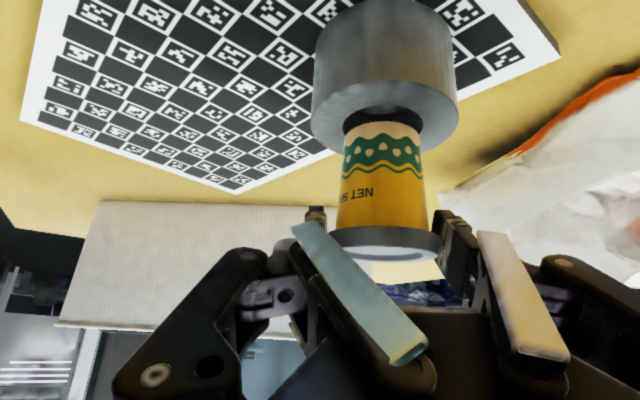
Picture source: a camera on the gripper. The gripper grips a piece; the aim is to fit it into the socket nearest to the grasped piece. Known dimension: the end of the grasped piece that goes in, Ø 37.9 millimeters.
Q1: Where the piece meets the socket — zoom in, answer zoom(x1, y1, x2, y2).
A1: zoom(300, 0, 570, 270)
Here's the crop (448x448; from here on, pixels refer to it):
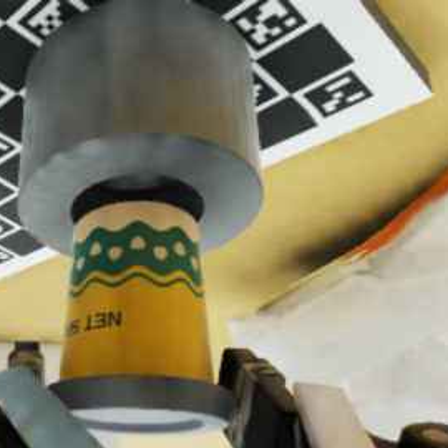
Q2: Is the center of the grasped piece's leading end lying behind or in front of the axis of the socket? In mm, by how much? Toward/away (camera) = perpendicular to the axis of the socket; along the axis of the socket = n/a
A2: 0.4 mm in front
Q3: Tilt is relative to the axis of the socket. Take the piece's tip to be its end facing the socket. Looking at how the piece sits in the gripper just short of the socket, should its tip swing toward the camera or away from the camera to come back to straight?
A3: Its tip should swing 4° away from the camera.
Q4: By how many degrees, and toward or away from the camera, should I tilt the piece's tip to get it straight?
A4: 4 degrees, away from the camera.
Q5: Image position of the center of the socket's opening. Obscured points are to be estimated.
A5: (136, 213)
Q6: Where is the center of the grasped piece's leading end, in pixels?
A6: (134, 230)
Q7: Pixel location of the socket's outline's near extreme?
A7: (135, 174)
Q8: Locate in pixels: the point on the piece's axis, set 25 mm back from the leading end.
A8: (134, 311)
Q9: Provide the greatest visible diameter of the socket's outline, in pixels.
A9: 134
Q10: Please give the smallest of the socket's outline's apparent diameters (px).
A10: 71
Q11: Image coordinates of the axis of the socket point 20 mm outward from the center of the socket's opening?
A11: (136, 274)
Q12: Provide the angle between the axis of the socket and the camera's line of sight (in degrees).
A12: 58
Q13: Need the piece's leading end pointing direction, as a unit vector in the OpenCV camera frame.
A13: [0.05, -0.96, 0.29]
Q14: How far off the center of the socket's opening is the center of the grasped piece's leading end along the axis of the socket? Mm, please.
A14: 6.0 mm
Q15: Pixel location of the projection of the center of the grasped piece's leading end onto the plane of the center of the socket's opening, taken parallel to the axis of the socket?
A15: (134, 212)
